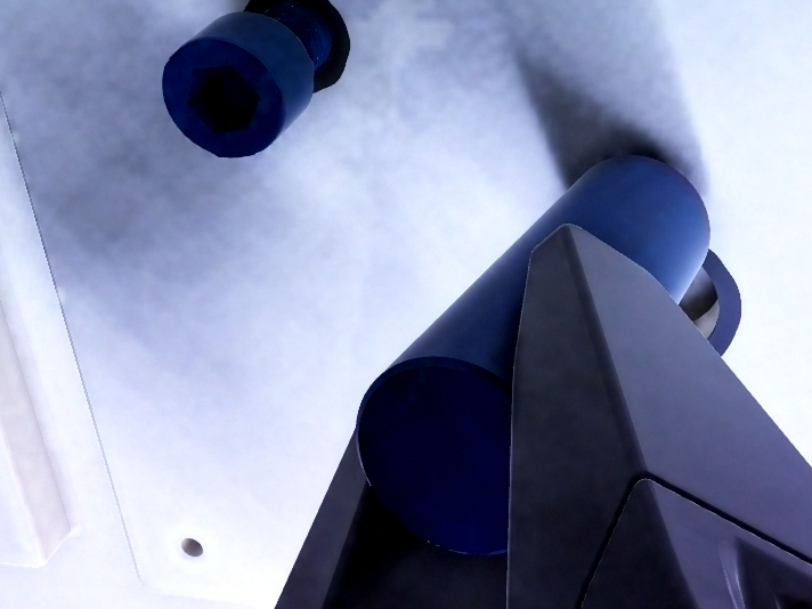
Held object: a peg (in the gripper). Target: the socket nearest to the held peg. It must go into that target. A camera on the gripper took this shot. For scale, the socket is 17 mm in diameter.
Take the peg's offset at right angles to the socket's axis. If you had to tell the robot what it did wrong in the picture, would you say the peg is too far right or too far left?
I'd say it's too far left.
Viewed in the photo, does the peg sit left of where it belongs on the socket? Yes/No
Yes
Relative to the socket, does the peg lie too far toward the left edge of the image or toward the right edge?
It lies too far toward the left edge.
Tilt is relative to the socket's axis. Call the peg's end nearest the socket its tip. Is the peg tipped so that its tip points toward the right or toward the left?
Its tip points toward the right.
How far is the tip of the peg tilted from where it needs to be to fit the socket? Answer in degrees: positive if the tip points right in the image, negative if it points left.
+9°
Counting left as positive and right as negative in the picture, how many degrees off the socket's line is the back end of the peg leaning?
9°
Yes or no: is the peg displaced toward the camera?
Yes
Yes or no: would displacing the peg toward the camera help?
No
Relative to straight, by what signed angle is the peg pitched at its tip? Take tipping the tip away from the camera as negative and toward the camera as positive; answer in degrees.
-5°
